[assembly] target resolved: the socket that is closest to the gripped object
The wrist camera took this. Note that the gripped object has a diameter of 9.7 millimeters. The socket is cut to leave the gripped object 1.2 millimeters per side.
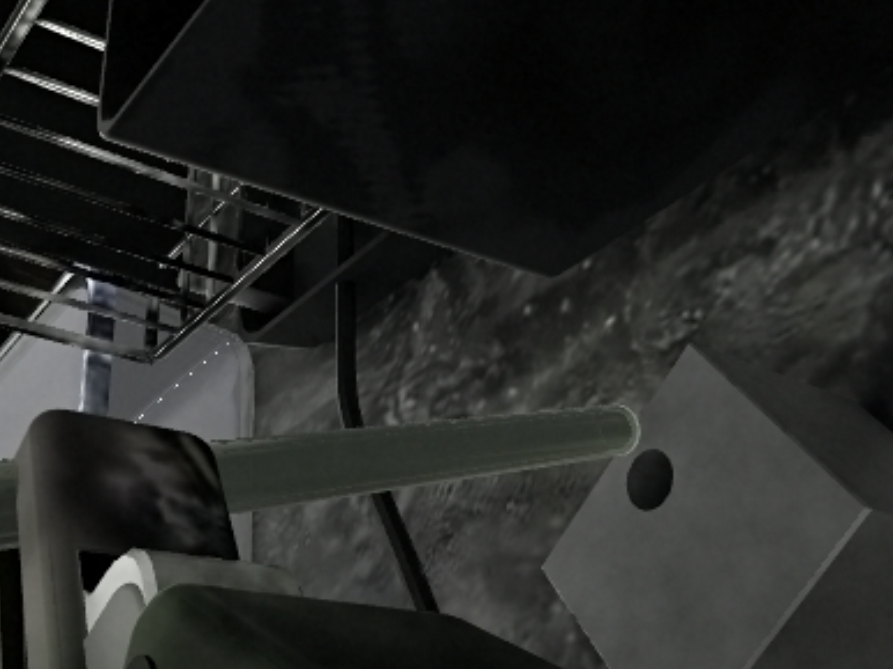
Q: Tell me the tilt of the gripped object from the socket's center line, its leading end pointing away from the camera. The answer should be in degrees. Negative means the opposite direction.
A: +17

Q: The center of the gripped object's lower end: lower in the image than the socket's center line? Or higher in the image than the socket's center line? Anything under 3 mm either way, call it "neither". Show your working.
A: Leading end at [617, 430], socket at [649, 479]
Gap along the axis ≈ 10.6 mm
Pushed straight in, it lands at [655, 441]
Its miss has a component of 38.9 px up in the image
Scale that way ≈ 5.1 px/mm
Offset = 38.9 / 5.1 = 7.6 mm
=> Higher

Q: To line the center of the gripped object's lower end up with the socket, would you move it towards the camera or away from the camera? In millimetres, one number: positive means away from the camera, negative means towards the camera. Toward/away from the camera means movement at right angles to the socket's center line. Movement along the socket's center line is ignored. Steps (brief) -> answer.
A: Leading end at [617, 430], socket at [649, 479]
Gap along the axis ≈ 10.6 mm
Pushed straight in, it lands at [655, 441]
Its miss has a component of 3.4 px away from the camera
Scale that way ≈ 3.72 px/mm
Offset = 3.4 / 3.72 = 0.9 mm
=> -0.9

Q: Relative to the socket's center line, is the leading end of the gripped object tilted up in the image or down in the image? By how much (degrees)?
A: Up, 12 degrees
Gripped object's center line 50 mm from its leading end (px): [453, 449]
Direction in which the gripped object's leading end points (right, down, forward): [0.66, -0.01, 0.75]
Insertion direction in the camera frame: [0.81, 0.24, 0.54]
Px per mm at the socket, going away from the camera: 3.7
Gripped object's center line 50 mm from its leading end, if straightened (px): [406, 369]
